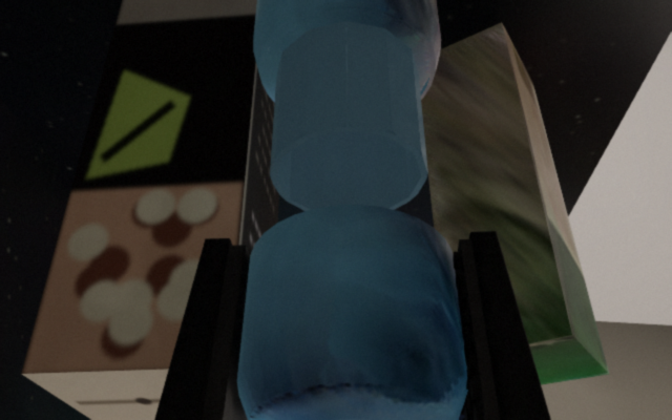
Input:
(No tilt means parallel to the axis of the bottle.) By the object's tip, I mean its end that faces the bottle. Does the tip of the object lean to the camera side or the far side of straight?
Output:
It leans to the far side, by 6.7°.
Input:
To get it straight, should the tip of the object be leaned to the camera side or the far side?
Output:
Lean it 6.7° to the camera side.
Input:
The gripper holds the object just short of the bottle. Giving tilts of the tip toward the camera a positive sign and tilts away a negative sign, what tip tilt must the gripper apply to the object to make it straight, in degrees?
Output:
+6.7°
